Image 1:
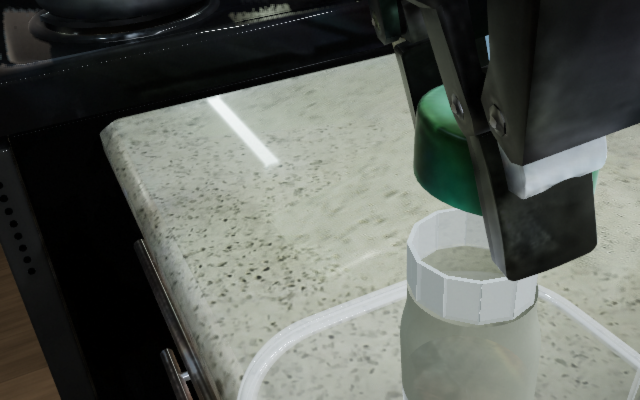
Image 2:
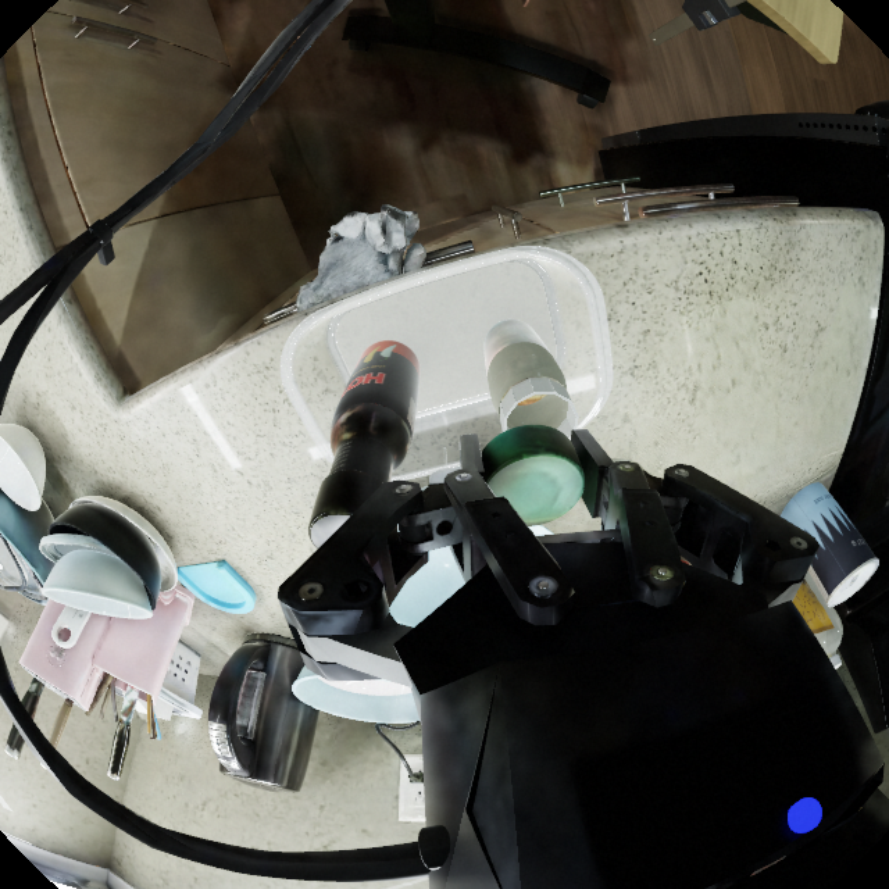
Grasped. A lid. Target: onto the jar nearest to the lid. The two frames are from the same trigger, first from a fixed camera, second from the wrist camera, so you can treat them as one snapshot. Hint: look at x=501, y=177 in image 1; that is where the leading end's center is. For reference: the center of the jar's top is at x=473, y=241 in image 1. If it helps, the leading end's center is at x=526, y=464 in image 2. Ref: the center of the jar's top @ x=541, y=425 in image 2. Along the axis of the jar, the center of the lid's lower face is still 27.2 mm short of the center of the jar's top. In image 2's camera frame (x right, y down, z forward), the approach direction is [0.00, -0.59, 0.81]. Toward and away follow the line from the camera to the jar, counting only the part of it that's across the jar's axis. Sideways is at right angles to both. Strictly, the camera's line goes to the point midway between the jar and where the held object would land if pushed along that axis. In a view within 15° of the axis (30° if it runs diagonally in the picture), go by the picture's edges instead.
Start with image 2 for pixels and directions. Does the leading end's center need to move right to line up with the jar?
Yes

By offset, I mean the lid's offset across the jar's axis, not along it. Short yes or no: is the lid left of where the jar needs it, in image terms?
Yes

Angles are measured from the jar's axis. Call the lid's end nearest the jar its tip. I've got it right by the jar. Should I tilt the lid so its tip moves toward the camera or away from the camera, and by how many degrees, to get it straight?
Tip away from the camera, 2.8°
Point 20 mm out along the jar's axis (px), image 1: x=478, y=179
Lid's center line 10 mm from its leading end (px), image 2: x=530, y=480
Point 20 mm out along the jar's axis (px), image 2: x=550, y=451
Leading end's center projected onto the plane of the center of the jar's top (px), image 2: x=516, y=427
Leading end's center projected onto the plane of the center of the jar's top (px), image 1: x=493, y=266

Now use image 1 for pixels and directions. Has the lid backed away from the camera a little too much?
No
